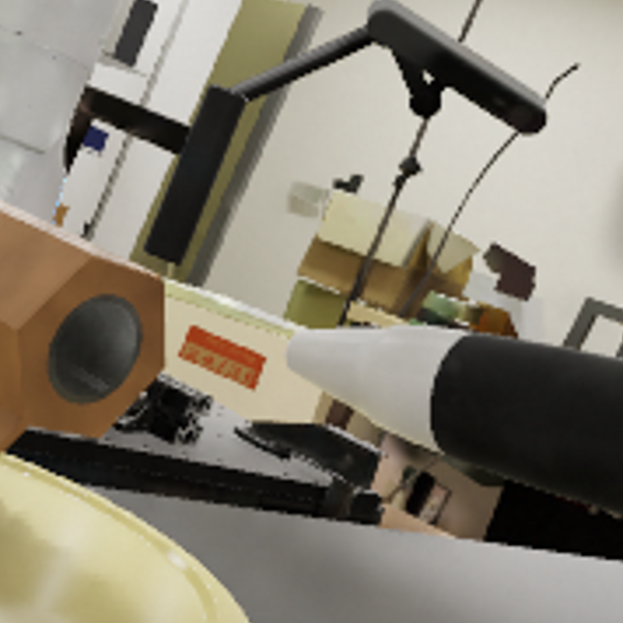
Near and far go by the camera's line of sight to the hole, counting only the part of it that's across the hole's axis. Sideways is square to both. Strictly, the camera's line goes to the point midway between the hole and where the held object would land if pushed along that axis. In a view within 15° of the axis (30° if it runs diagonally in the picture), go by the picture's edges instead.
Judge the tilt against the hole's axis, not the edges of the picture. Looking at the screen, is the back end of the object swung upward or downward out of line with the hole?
upward
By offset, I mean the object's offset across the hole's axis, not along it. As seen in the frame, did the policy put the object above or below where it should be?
Above
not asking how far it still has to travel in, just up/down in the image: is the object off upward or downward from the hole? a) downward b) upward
b
